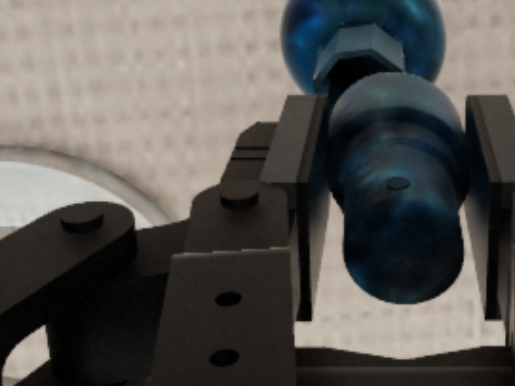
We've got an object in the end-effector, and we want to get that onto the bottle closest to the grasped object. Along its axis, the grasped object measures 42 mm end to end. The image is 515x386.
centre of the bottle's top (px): (360, 94)
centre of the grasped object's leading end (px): (396, 132)
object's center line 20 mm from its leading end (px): (396, 182)
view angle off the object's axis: 24.0°
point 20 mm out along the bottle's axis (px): (357, 134)
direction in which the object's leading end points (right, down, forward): [-0.01, -0.35, 0.93]
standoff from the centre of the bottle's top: 14.1 mm
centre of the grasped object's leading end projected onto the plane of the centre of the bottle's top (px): (395, 103)
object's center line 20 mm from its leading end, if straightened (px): (397, 181)
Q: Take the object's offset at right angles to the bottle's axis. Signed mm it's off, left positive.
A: -7.0 mm
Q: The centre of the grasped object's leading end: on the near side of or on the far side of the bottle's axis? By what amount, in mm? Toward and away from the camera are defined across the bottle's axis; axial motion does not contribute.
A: 1.9 mm to the far side
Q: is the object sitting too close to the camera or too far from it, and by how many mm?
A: too far from the camera, 1.9 mm
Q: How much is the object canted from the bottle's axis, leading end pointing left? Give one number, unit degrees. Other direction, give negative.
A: -0.5
